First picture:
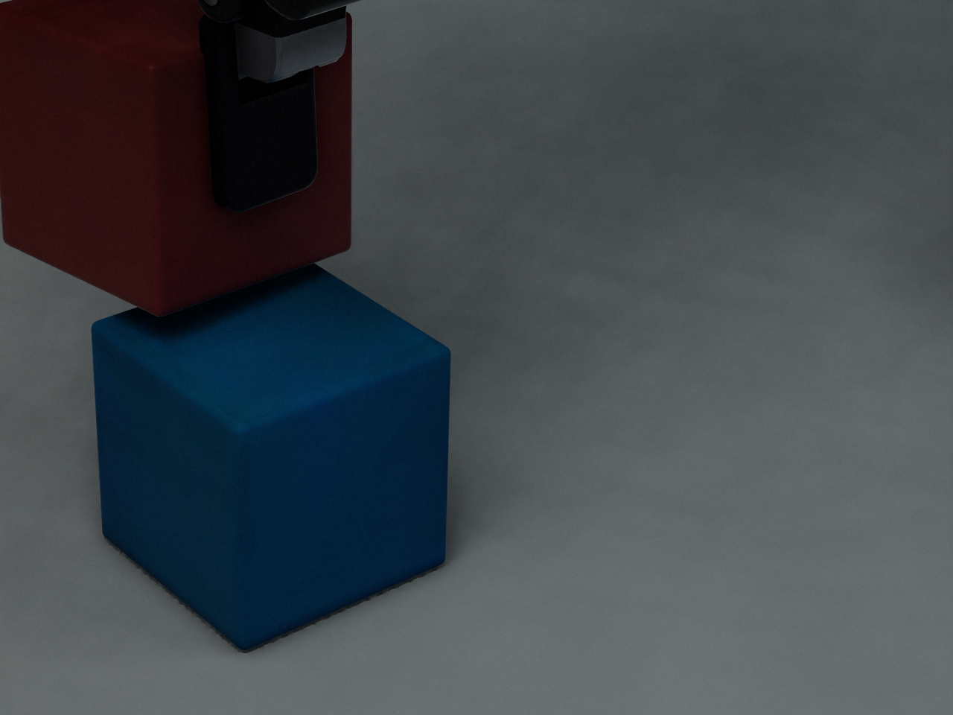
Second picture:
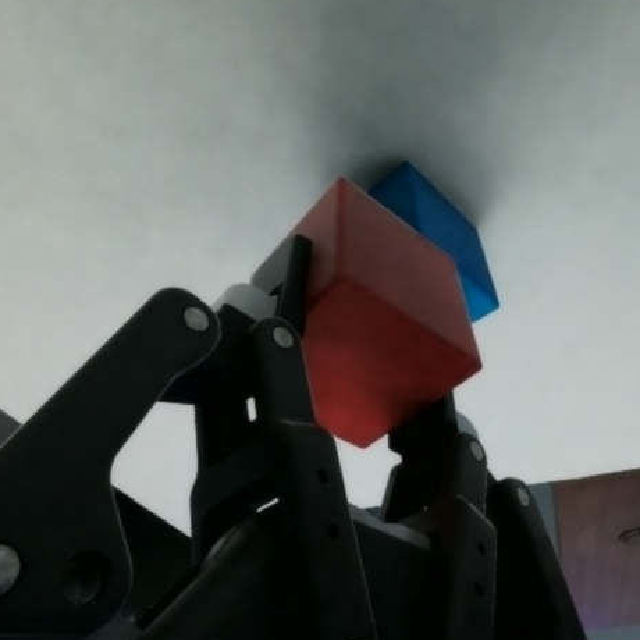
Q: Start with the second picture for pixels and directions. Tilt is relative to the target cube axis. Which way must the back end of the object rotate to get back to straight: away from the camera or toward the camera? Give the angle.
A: Away from the camera, 4.6°
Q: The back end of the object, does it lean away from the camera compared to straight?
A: No
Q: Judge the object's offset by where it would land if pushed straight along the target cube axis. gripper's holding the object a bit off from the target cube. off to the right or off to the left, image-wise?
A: to the left
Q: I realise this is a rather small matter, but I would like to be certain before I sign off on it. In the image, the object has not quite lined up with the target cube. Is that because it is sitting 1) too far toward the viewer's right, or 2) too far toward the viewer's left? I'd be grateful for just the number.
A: 2
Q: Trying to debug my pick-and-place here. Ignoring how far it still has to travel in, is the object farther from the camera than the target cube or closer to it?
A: Closer
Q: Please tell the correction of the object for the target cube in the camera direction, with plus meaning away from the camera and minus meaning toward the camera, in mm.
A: +27 mm
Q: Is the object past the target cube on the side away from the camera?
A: No
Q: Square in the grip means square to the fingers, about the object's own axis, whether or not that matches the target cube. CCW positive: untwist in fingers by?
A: -2.3°
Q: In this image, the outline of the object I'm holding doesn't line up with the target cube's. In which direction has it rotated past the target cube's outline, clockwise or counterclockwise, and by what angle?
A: Counterclockwise, 5.9°.
